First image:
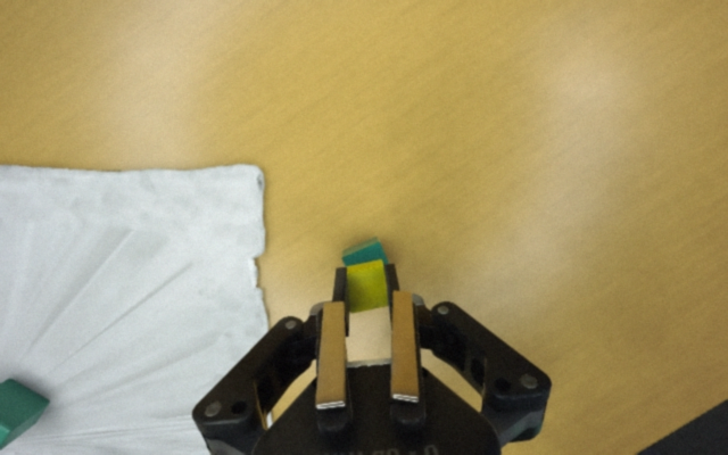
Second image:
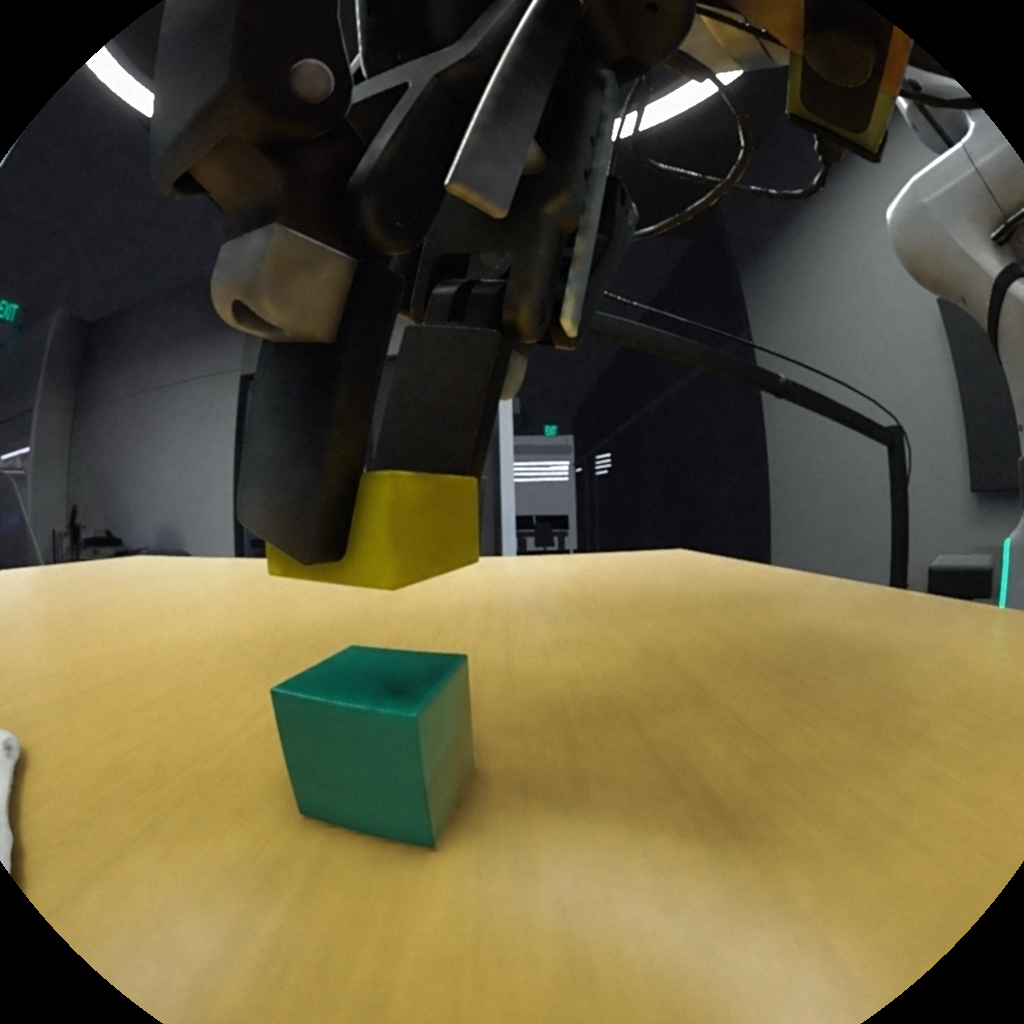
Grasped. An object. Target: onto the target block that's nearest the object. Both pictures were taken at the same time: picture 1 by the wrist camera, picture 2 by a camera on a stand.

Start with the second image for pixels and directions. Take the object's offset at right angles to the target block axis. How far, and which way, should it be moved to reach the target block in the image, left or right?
1.5 mm left
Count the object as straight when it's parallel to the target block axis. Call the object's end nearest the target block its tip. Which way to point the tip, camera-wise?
Toward the camera.
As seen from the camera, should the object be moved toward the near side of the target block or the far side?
far
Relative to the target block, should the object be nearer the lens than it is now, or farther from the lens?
Farther
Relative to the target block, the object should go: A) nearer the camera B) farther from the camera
B
